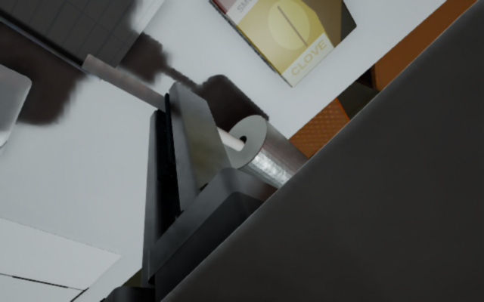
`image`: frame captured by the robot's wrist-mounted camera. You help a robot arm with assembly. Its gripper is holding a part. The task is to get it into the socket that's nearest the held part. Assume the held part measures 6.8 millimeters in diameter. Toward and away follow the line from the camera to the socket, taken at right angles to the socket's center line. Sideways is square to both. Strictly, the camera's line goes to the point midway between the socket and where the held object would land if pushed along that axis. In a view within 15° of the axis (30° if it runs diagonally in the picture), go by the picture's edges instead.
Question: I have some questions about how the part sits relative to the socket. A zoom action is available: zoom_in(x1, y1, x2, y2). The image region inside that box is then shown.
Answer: zoom_in(190, 100, 290, 200)
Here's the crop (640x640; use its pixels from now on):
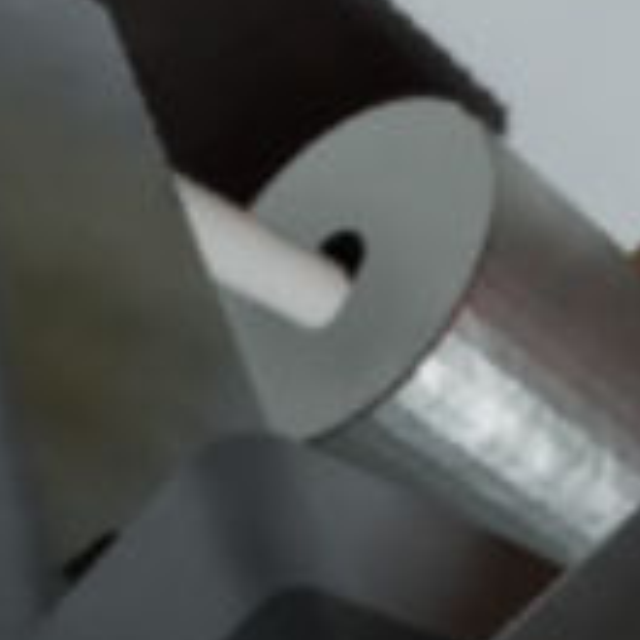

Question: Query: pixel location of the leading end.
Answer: (326, 297)

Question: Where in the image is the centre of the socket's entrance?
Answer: (332, 266)

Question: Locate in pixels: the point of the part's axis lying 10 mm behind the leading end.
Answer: (245, 253)

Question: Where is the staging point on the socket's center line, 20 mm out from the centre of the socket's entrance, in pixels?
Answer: (192, 160)

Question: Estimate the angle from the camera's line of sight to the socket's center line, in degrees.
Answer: 56.6 degrees

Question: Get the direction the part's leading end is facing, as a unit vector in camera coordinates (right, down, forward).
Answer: [0.73, 0.39, 0.55]

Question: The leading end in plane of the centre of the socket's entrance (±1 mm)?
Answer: No

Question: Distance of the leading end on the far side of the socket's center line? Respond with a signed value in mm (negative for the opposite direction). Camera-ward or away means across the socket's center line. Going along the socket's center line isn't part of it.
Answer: -9.9

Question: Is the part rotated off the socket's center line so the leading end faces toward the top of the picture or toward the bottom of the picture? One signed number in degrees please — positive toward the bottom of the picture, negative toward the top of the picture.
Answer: -6.5

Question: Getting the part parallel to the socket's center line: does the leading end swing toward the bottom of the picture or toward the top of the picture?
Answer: Down

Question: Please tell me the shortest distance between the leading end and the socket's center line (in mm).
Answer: 10.3 mm
